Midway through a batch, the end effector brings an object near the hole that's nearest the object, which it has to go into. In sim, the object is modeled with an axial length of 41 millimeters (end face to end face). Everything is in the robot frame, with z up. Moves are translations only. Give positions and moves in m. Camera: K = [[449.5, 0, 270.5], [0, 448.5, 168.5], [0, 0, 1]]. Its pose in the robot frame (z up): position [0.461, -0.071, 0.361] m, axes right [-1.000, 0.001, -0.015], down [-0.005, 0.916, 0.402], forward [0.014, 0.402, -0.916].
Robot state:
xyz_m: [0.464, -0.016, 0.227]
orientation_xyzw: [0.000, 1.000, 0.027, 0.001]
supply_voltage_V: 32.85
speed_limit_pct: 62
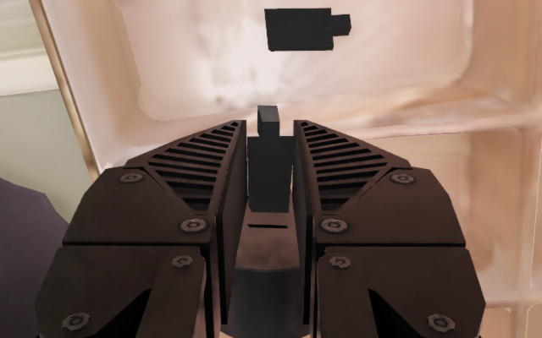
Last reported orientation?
[0.000, 1.000, 0.027, 0.001]
